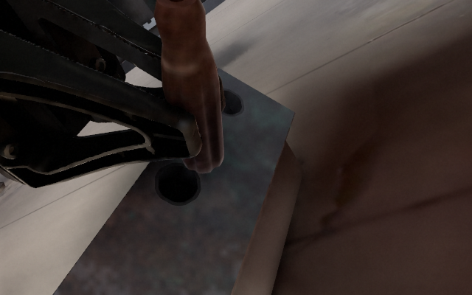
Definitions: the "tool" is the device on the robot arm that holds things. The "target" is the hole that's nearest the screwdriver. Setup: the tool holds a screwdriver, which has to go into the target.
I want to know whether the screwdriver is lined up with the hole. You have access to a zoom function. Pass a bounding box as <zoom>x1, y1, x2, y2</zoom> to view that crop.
<zoom>120, 30, 360, 270</zoom>
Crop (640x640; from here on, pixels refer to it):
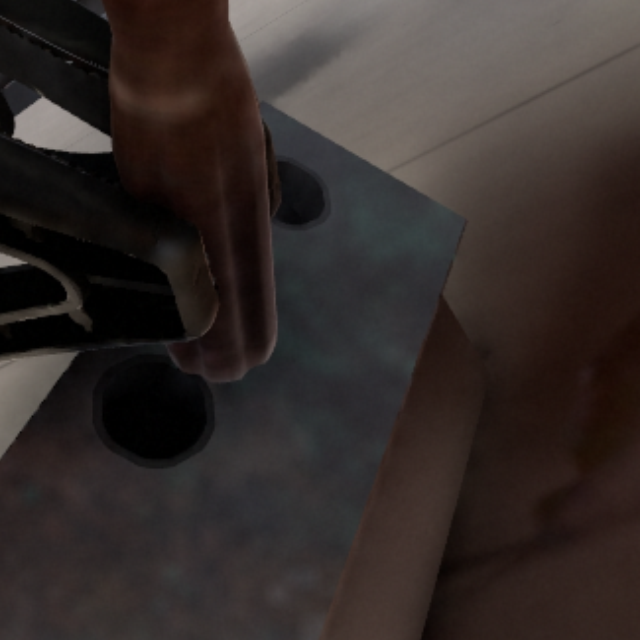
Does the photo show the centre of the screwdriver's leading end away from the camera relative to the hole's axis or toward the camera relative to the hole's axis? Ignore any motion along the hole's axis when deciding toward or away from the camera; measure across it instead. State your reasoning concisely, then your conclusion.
Leading end at (223, 343), hole at (155, 408)
Gap along the axis ≈ 15.6 mm
Pushed straight in, it lands at (194, 396)
Its miss has a component of 28.3 px away from the camera
Scale that way ≈ 6.29 px/mm
Offset = 28.3 / 6.29 = 4.5 mm
So: away
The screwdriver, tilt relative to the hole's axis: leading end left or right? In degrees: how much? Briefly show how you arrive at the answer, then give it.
Leading end at (223, 343)
30 mm back along its center line: (195, 173)
If it were straight, that would be at (303, 194)
The difference has a component of 106.4 px left
At about 10.39 px/mm, that's 106.4 / 10.39 = 10.2 mm
Its rear end leans asin(10.2 / 30) = 20° that way, so its leading end points right
So: right, 20 deg
